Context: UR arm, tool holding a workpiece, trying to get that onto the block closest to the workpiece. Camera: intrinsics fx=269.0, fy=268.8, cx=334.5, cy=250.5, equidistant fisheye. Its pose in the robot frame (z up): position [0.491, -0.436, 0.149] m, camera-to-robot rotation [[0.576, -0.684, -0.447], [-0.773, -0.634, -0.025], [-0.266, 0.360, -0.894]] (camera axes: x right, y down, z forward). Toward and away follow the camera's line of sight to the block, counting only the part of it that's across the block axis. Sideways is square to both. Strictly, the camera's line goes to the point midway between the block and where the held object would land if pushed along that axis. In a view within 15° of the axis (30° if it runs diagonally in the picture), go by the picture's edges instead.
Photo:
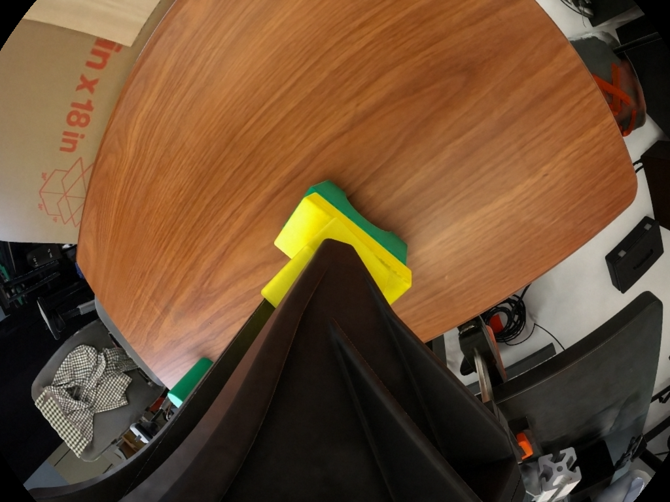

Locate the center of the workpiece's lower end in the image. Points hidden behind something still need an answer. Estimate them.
(340, 264)

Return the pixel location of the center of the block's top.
(339, 264)

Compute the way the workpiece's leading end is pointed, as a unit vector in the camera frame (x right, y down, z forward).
[0.32, -0.42, 0.85]

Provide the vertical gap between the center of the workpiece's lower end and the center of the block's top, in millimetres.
8.4 mm

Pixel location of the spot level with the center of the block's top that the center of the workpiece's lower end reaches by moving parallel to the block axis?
(345, 256)

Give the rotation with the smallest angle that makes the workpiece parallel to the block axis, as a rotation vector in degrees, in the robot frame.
[0, 5, 0]

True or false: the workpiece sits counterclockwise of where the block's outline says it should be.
False.

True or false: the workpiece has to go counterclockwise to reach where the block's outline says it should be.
True.

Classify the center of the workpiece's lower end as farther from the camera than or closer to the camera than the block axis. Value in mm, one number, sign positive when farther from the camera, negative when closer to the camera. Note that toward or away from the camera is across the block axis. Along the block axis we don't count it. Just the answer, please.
-4.7

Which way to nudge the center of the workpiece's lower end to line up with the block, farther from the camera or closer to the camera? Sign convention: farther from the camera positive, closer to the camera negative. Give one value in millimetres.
4.7

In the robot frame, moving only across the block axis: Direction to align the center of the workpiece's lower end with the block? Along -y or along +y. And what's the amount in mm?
-y, 0.5 mm

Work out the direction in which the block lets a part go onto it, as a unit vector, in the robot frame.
[0.00, 0.00, -1.00]

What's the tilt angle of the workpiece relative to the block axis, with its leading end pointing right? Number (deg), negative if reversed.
1

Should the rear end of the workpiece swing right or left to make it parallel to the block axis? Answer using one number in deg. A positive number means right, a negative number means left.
1

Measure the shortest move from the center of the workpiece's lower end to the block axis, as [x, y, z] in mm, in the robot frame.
[-4.7, -0.5, 0.0]

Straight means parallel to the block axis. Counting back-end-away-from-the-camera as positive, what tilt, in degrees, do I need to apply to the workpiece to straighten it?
-5 degrees

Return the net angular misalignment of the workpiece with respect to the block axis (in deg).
5°
